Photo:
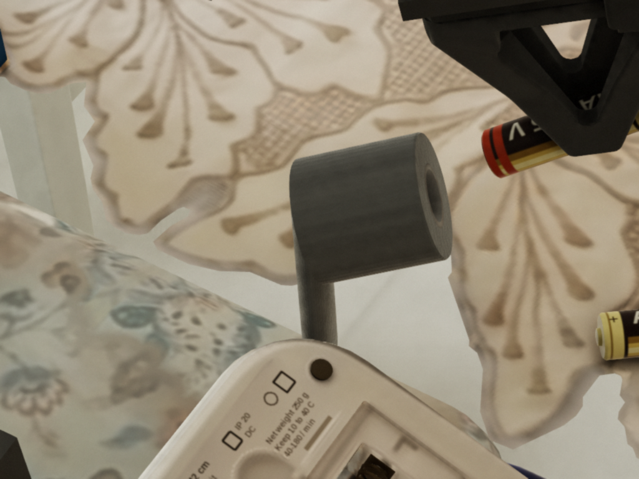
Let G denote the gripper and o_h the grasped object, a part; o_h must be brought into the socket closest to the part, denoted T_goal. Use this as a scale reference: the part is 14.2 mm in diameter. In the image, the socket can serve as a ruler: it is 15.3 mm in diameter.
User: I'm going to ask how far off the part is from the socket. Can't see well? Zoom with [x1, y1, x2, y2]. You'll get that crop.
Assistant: [360, 10, 610, 260]
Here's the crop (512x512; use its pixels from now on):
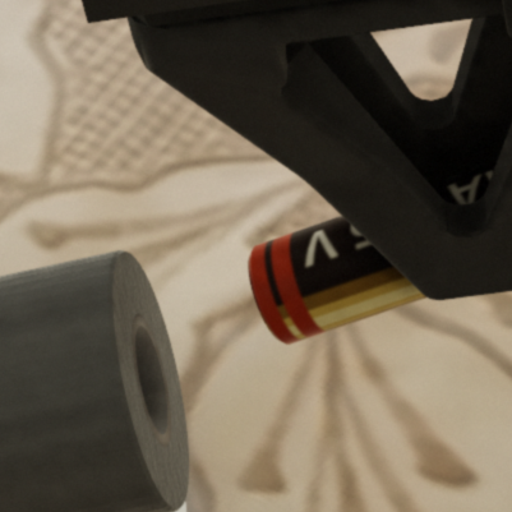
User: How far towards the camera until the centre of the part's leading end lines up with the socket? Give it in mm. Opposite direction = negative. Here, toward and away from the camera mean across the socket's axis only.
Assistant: -6.5
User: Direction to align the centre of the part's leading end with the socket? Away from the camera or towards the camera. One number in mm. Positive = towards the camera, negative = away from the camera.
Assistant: -6.5
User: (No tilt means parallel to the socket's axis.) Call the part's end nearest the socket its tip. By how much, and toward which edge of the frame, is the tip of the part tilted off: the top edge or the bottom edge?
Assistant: 7° toward the bottom edge
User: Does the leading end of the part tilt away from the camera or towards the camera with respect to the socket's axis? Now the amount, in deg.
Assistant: away, 7 degrees
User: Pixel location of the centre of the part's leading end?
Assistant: (267, 296)
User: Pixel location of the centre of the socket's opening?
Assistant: (151, 380)
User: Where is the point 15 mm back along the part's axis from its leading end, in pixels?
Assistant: (368, 261)
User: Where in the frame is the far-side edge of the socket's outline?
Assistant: (163, 377)
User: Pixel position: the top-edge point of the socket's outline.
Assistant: (140, 325)
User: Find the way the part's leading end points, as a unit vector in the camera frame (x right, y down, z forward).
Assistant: [-0.88, 0.30, 0.37]
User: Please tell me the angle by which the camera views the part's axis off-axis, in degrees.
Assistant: 73 degrees
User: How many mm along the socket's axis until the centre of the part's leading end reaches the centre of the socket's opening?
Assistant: 19.4 mm
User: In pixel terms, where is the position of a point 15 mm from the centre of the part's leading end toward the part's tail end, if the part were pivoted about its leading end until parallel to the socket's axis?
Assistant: (375, 273)
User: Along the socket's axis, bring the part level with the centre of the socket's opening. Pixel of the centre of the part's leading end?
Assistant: (130, 326)
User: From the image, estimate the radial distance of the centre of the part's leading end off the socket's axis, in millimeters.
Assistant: 10.2 mm
